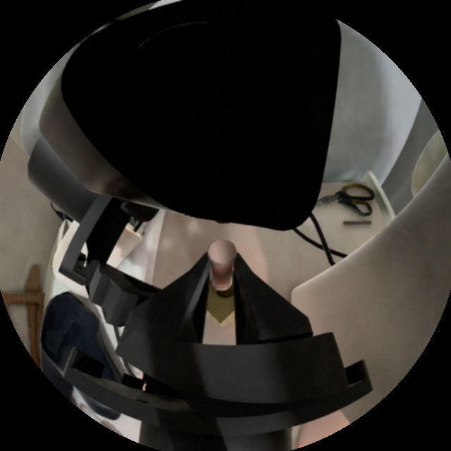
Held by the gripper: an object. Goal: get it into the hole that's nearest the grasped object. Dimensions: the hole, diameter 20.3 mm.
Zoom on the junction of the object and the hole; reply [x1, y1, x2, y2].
[160, 230, 260, 330]
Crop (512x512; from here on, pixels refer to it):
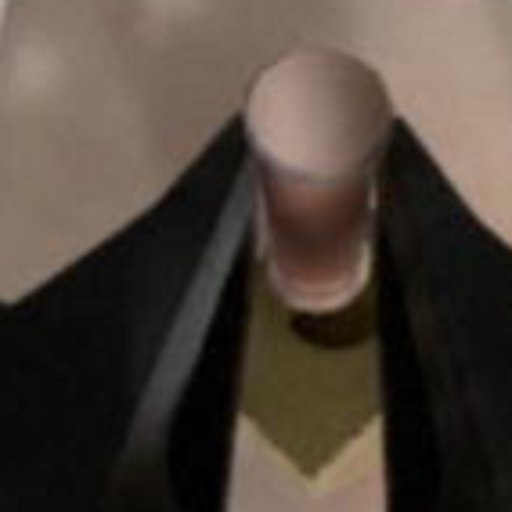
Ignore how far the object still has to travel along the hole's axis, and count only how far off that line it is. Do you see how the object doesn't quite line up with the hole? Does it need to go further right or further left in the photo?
It needs to go further right.
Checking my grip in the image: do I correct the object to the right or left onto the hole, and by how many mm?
Right, 3 mm
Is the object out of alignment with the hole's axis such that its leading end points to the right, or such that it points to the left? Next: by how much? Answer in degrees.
1° left
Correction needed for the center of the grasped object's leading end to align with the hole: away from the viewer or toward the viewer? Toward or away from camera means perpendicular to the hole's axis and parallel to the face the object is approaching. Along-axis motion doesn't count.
toward
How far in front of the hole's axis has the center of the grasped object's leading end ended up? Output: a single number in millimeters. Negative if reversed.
-3
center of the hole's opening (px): (335, 298)
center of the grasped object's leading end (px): (316, 263)
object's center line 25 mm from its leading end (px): (317, 204)
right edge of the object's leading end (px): (369, 264)
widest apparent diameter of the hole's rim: 110 px
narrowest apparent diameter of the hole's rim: 101 px
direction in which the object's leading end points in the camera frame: [-0.02, 0.65, 0.76]
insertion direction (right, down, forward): [-0.01, 0.65, 0.76]
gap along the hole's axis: 12 mm
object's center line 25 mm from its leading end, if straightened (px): (314, 204)
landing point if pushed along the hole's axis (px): (317, 285)
